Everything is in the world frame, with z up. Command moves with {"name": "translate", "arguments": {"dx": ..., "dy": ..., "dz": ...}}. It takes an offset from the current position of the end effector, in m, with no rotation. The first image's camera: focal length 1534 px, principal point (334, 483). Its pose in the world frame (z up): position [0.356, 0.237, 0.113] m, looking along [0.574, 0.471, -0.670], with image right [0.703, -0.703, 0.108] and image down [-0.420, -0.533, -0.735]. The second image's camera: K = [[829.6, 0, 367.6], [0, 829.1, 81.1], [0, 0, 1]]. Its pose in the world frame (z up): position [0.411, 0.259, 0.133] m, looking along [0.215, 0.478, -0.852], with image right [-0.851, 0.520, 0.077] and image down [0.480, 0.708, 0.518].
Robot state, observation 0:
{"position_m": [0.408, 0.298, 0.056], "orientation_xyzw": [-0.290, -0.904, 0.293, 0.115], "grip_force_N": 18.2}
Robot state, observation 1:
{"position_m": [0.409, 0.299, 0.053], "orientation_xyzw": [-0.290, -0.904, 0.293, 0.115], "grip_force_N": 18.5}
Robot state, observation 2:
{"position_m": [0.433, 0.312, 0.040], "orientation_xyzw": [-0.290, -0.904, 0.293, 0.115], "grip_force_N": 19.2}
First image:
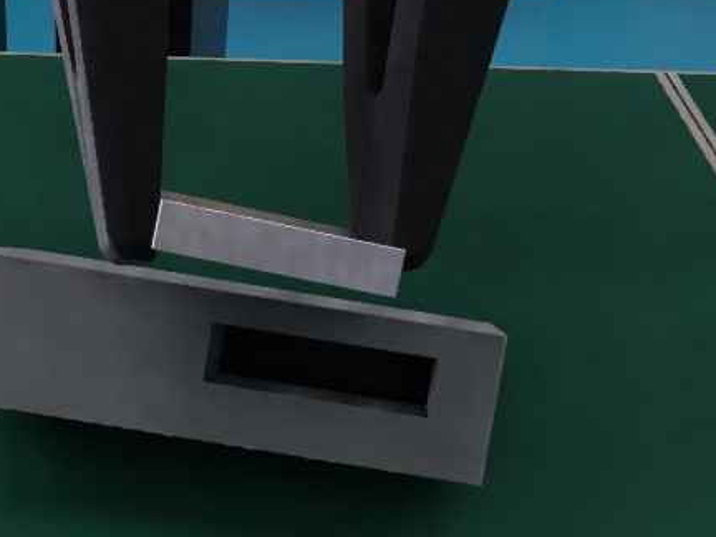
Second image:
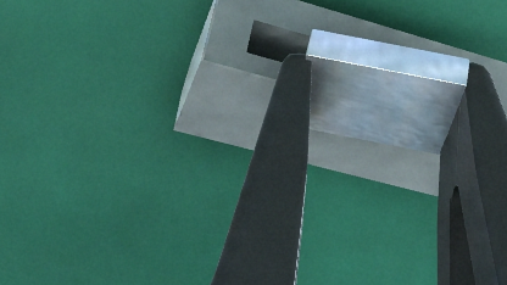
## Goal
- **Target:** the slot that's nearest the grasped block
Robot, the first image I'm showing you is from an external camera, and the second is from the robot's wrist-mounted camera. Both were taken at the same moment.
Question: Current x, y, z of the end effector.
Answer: [0.433, 0.312, 0.040]

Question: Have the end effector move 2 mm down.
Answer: {"name": "translate", "arguments": {"dx": 0.000, "dy": 0.000, "dz": -0.002}}

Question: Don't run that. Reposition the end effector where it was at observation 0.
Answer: {"name": "translate", "arguments": {"dx": -0.025, "dy": -0.014, "dz": 0.016}}
